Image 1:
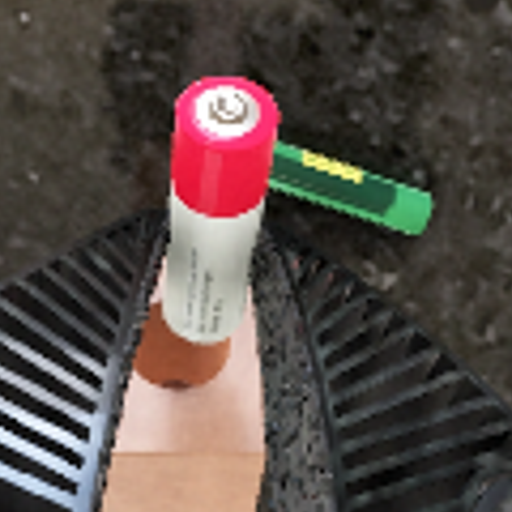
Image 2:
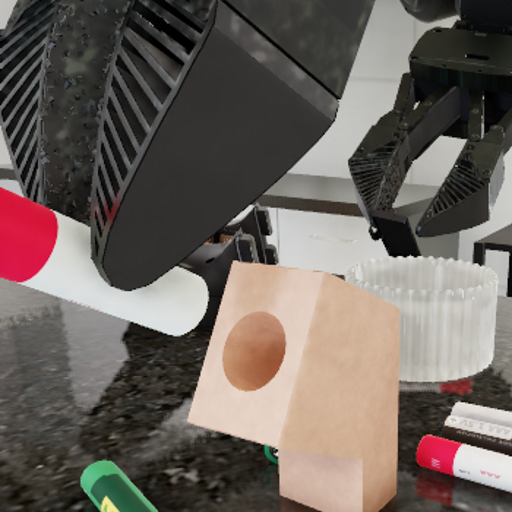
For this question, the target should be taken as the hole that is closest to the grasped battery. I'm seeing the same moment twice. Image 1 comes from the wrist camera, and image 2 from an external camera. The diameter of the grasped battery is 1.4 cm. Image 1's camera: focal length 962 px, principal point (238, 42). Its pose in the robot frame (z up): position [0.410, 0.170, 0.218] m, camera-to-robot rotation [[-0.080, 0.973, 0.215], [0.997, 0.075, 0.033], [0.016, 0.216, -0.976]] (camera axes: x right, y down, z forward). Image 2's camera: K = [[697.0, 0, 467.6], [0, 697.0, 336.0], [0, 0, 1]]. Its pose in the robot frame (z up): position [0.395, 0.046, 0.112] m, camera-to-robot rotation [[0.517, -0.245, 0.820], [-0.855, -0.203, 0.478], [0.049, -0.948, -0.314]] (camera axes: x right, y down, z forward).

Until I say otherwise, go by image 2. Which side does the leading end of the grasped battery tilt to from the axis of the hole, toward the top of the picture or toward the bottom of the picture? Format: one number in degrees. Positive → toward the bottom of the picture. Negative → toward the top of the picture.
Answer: +2
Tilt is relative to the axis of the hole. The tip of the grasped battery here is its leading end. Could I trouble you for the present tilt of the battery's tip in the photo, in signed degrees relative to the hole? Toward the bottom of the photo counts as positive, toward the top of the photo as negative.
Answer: +2°
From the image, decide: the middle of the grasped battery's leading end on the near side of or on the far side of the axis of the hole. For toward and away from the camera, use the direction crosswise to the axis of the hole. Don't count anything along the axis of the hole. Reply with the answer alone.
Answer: Far side
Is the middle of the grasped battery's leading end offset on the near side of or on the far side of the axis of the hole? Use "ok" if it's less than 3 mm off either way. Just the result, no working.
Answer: Far side
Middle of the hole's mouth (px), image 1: (178, 342)
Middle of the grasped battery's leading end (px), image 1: (203, 307)
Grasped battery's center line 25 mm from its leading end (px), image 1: (214, 218)
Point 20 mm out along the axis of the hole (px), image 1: (182, 278)
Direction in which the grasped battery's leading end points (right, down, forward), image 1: [-0.09, 0.73, 0.68]
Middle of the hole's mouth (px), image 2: (253, 350)
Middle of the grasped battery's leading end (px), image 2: (185, 305)
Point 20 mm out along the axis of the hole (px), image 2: (187, 331)
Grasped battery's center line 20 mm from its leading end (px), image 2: (104, 273)
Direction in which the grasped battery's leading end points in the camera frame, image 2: [0.43, 0.27, 0.86]
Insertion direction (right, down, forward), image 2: [0.43, 0.23, 0.87]
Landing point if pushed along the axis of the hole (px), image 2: (248, 326)
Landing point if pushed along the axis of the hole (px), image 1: (198, 368)
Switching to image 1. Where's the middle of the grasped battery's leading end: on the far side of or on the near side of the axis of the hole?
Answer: Near side
